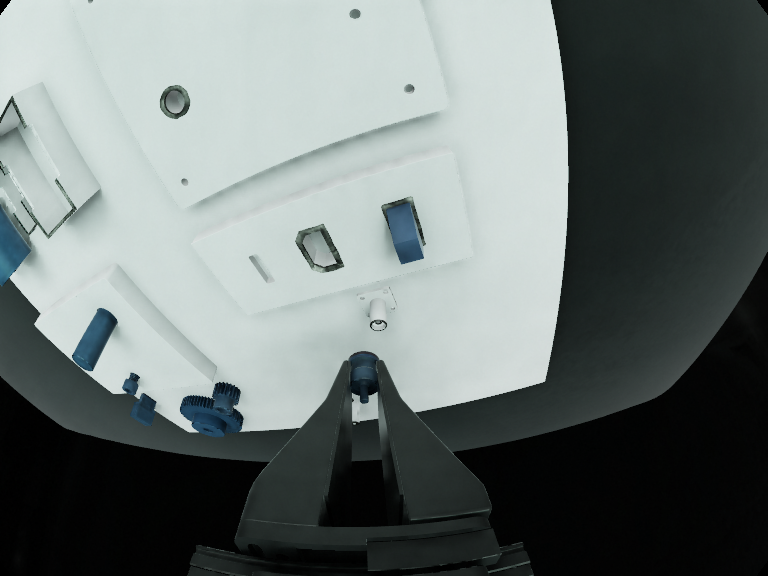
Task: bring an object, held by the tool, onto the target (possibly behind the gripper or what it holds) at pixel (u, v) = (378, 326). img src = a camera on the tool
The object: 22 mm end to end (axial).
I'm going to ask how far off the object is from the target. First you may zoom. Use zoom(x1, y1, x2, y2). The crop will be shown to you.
zoom(270, 270, 430, 430)
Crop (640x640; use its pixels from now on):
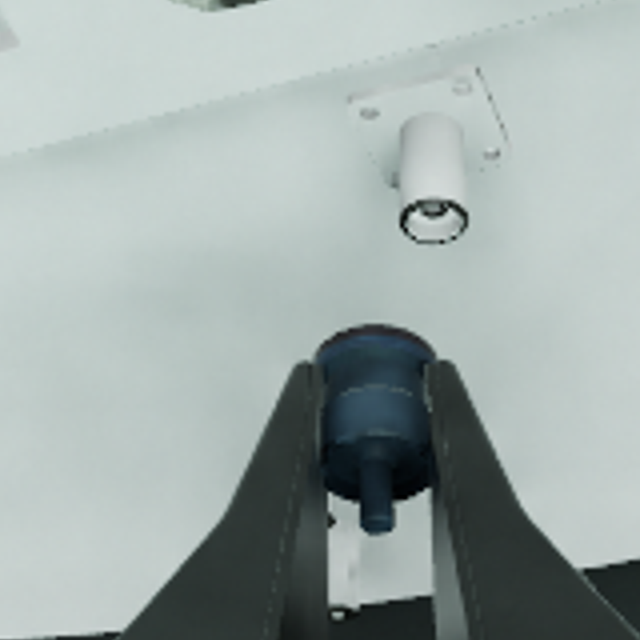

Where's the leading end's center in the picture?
[375, 364]

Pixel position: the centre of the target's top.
[434, 224]

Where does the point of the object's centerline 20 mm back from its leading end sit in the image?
[377, 513]

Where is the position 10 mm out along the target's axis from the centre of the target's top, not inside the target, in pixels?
[436, 290]

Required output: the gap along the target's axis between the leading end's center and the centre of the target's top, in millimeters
19.7 mm

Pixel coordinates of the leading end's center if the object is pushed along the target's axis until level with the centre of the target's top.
[376, 228]

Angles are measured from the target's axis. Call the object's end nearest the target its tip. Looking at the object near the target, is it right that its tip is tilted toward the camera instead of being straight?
No

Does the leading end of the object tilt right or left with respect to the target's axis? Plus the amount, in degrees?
left, 1°

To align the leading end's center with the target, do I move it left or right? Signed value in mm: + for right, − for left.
7.0
